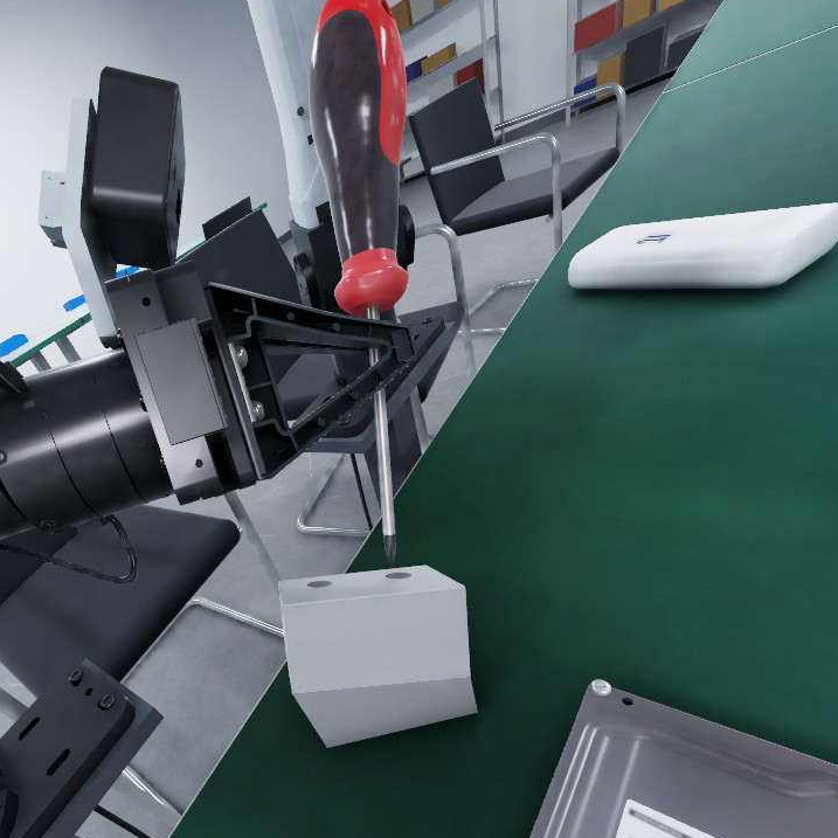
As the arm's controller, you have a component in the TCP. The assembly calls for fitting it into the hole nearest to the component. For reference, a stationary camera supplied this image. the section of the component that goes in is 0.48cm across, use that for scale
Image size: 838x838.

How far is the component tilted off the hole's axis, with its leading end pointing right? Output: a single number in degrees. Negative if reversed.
-1
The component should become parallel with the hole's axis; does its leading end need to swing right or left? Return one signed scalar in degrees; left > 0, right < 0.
-1
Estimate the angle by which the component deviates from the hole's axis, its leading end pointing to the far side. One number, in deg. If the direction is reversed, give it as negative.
-1
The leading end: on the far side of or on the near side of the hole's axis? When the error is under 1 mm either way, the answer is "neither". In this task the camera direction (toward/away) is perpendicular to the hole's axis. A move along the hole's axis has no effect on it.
Near side
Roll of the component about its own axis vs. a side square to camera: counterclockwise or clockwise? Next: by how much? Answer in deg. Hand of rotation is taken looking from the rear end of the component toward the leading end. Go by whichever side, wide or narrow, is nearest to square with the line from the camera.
Can't tell exactly from this view: probably between 19° clockwise and 27° counterclockwise. A closer look or another angle would help.
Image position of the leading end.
(391, 567)
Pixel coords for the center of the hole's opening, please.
(398, 575)
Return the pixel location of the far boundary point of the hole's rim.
(398, 572)
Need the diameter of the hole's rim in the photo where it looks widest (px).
27
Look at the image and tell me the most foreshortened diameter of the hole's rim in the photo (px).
6
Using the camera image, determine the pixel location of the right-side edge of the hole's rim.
(412, 575)
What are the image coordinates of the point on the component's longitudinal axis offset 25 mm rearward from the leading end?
(387, 507)
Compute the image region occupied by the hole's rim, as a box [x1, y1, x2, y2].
[385, 572, 412, 578]
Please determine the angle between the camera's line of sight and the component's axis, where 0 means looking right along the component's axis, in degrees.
78
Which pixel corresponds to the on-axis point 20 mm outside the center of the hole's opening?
(394, 528)
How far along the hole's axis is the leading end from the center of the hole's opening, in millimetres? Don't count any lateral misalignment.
4.4 mm
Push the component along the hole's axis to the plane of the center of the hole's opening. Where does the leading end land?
(392, 577)
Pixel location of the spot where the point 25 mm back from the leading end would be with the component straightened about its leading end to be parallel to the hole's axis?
(387, 507)
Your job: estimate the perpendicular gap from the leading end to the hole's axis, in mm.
3.8
